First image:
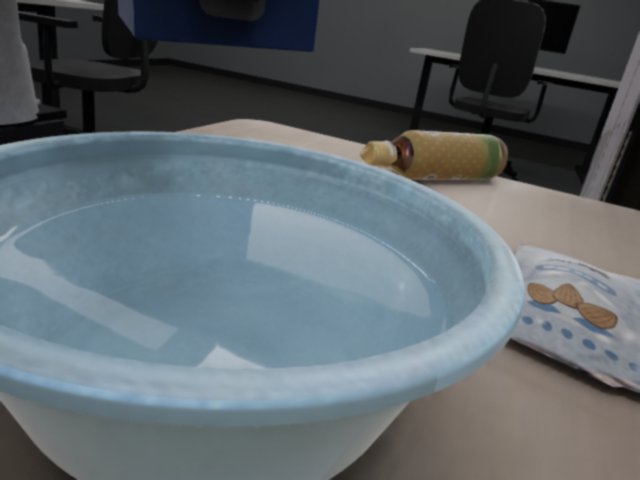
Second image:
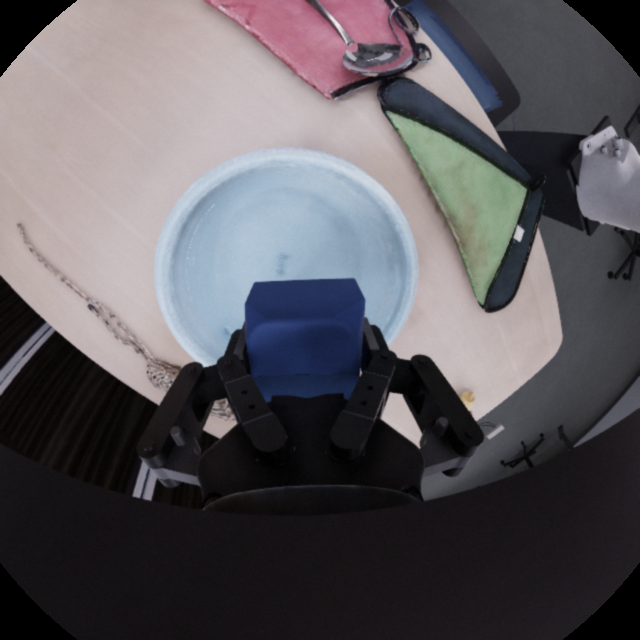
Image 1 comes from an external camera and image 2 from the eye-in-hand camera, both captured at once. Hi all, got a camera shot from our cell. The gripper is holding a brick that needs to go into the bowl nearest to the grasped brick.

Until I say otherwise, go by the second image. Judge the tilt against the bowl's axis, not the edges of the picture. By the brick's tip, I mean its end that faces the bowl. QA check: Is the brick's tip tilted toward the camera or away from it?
The tip is tilted 3° away from the camera.
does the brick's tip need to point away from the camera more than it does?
no
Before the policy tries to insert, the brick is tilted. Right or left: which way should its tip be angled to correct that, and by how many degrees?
Left, 3 degrees
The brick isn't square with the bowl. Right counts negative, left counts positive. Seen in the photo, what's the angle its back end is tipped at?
3°
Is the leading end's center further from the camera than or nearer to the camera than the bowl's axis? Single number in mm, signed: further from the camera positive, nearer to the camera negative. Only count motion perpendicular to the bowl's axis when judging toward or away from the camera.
-10.7
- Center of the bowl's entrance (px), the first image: (229, 230)
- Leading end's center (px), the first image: (211, 33)
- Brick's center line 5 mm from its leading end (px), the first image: (211, 20)
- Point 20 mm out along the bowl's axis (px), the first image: (232, 189)
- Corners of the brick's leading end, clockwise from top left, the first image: (118, 16), (263, 28), (314, 52), (135, 39)
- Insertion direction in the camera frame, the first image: [-0.15, 0.91, 0.40]
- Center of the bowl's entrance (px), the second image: (286, 288)
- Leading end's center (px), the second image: (306, 325)
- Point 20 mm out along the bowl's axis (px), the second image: (286, 298)
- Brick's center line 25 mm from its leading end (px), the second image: (306, 345)
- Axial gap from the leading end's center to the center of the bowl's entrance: 83.2 mm
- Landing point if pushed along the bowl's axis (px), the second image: (300, 277)
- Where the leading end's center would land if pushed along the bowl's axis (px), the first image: (199, 219)
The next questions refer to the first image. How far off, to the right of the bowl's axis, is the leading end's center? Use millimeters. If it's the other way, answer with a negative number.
-13.9
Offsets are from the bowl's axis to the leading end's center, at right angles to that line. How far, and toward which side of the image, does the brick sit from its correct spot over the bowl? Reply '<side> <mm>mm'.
left 13.9mm
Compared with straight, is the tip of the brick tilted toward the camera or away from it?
The tip is tilted 4° away from the camera.
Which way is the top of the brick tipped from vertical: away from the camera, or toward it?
toward
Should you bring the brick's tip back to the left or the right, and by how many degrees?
The left, 2°
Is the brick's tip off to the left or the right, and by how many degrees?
The right, 2°
